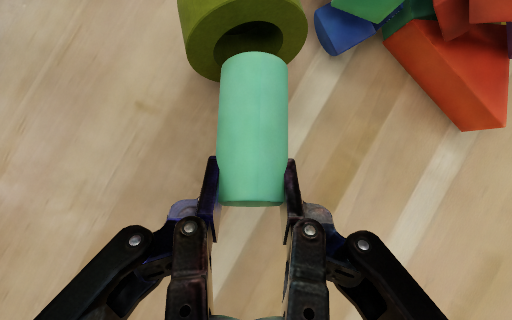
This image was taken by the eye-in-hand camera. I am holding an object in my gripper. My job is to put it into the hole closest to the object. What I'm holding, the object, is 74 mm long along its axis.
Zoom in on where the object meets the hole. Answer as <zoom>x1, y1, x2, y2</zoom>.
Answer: <zoom>160, 0, 450, 290</zoom>
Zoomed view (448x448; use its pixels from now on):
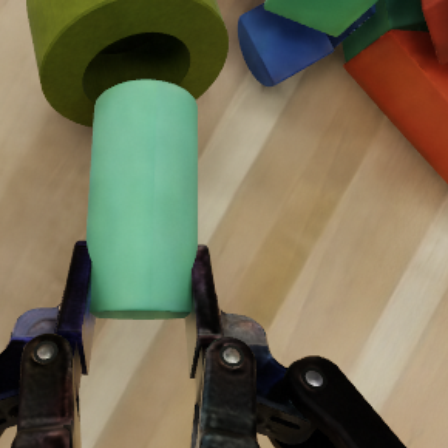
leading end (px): (145, 109)
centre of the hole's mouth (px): (136, 75)
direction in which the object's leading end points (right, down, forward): [0.02, -0.97, 0.24]
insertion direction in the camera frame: [-0.23, -0.94, 0.26]
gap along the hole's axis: 12.5 mm
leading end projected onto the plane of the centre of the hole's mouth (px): (138, 80)
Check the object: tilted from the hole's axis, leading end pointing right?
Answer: yes
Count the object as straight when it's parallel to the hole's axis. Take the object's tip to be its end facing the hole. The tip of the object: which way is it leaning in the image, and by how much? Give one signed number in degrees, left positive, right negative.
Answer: -14°
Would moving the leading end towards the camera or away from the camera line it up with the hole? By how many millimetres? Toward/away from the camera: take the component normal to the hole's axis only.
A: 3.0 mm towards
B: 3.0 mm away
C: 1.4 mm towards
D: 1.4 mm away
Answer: A
